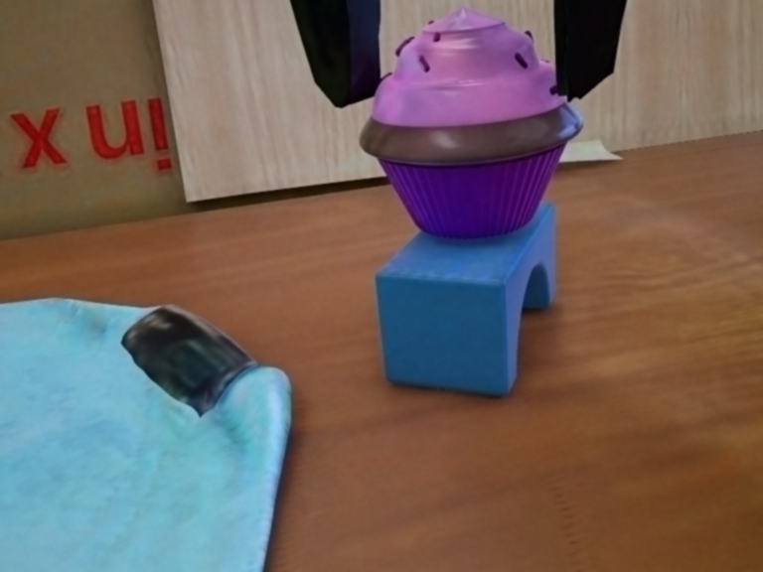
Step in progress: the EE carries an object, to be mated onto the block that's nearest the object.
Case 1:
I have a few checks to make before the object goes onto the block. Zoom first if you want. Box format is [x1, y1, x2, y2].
[200, 0, 600, 400]
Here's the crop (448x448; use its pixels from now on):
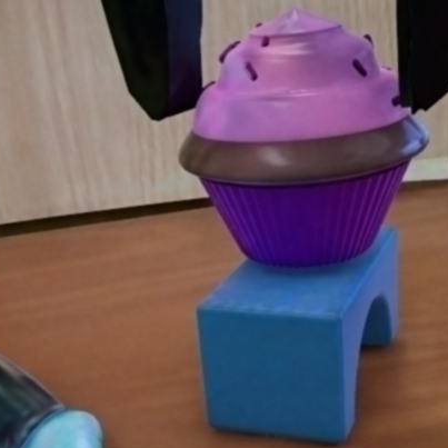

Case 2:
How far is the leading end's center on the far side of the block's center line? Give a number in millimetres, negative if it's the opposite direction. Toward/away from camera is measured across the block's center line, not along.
3.9

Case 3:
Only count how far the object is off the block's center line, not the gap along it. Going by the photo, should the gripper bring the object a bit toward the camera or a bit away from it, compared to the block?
A bit toward the camera, 3.9 mm.

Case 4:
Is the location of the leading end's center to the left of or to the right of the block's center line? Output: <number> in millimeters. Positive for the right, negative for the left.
0.4

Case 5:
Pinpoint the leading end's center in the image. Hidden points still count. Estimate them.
(307, 247)

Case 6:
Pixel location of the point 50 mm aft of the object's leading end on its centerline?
(294, 18)

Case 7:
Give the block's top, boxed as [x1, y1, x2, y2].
[192, 221, 398, 316]

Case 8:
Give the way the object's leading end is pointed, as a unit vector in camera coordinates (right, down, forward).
[0.10, 0.91, 0.39]

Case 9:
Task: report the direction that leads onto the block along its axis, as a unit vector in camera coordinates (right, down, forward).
[0.09, 0.92, 0.38]

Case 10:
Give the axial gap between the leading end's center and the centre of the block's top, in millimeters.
1.9 mm

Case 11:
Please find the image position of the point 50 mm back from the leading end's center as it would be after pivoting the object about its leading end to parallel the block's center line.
(296, 18)

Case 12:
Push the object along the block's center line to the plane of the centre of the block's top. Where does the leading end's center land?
(307, 255)
